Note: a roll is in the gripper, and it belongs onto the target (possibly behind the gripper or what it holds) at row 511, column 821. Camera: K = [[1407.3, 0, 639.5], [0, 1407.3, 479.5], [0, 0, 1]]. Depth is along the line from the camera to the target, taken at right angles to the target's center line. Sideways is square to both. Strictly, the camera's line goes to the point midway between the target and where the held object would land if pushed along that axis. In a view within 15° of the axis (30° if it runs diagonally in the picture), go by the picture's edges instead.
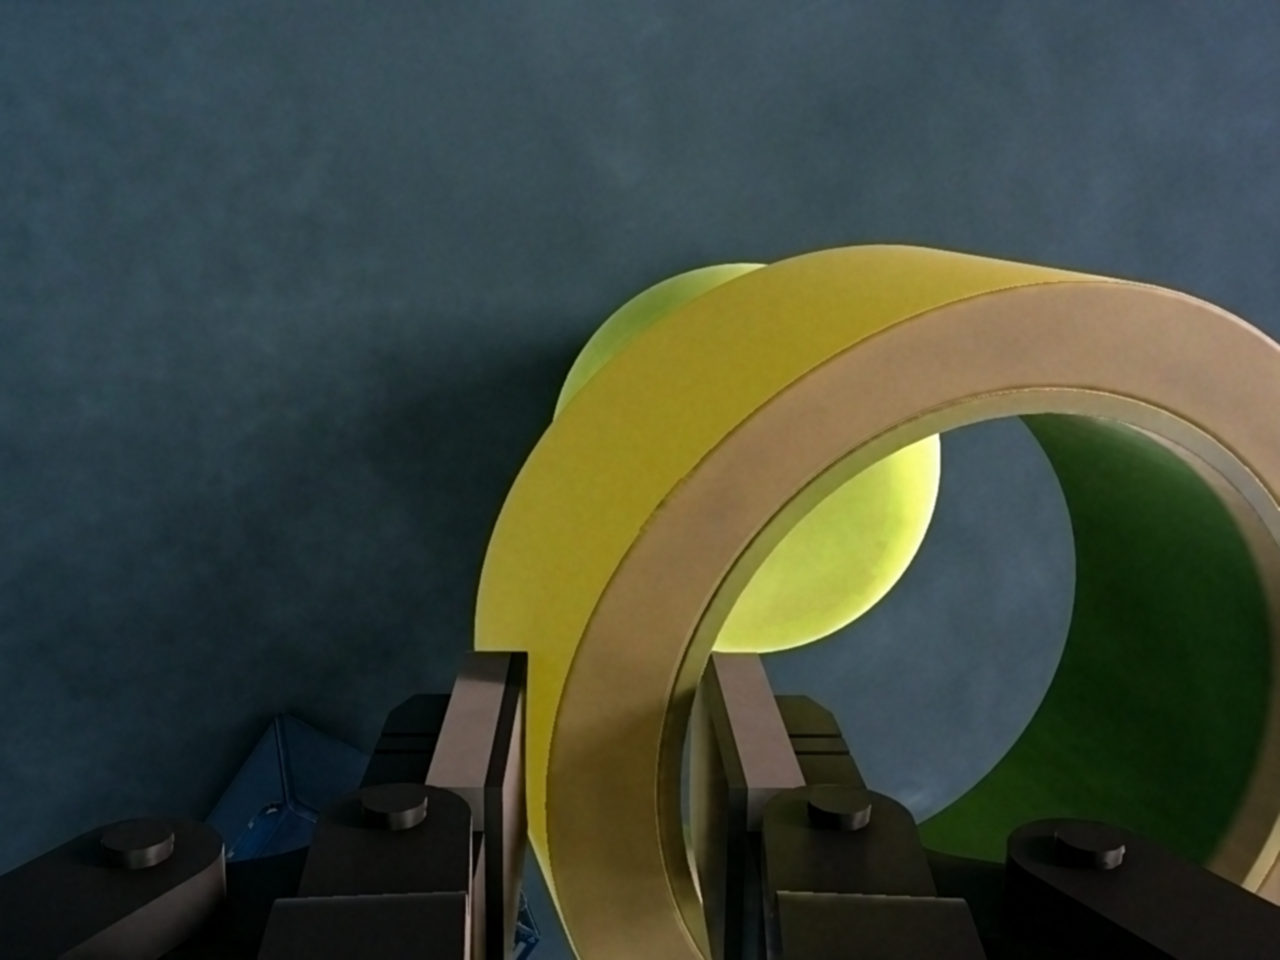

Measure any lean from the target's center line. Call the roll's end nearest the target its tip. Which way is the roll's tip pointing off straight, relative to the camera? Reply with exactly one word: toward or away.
away

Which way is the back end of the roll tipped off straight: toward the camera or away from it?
The back end is tipped toward the camera.

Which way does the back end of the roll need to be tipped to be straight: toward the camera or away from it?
The back end needs to be tipped away from the camera.

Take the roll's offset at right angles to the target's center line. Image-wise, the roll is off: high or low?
Low

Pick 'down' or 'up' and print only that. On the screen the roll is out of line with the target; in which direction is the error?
down
